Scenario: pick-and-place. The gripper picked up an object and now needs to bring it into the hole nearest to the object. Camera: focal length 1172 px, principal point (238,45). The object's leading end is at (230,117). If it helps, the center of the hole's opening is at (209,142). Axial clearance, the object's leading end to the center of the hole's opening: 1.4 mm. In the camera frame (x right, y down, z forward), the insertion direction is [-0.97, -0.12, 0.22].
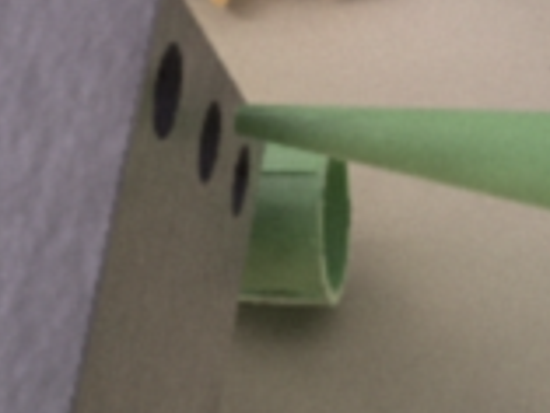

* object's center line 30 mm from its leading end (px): (471,150)
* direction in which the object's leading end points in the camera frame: [-0.97, -0.12, 0.22]
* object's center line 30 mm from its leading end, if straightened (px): (471,150)
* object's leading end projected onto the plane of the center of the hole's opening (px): (219,116)
